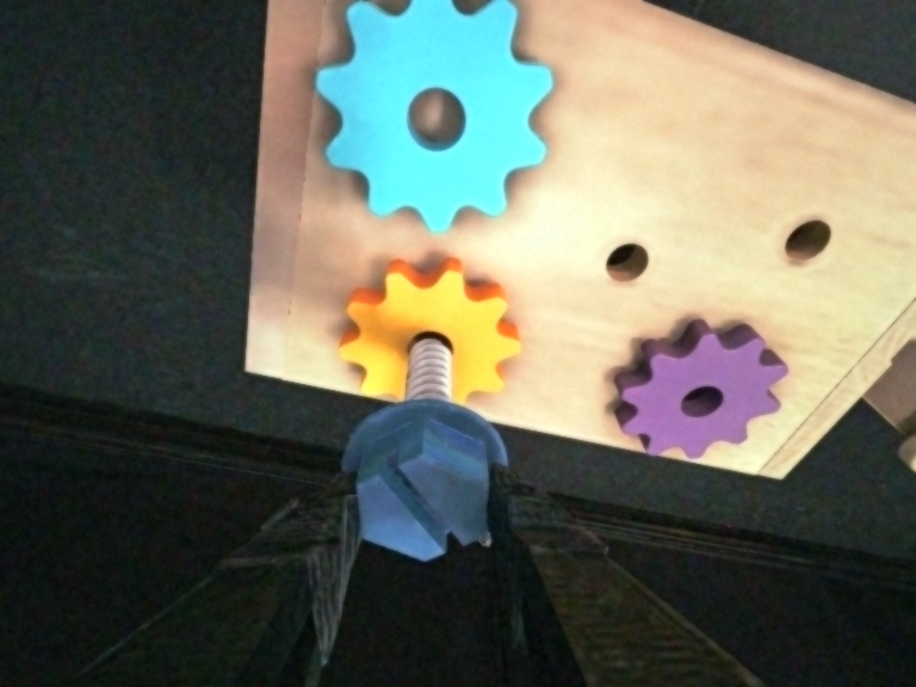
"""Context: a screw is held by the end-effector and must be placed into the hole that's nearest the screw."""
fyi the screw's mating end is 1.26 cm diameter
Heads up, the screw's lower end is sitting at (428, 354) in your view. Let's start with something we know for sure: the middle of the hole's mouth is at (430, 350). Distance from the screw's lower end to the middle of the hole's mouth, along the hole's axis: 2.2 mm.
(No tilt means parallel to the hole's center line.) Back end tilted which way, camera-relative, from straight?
Toward the camera.
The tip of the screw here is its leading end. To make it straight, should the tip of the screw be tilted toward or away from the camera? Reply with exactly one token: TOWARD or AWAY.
TOWARD
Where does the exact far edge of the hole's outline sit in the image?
(429, 368)
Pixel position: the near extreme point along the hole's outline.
(431, 331)
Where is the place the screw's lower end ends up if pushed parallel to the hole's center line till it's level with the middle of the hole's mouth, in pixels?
(428, 350)
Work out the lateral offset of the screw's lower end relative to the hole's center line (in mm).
0.5
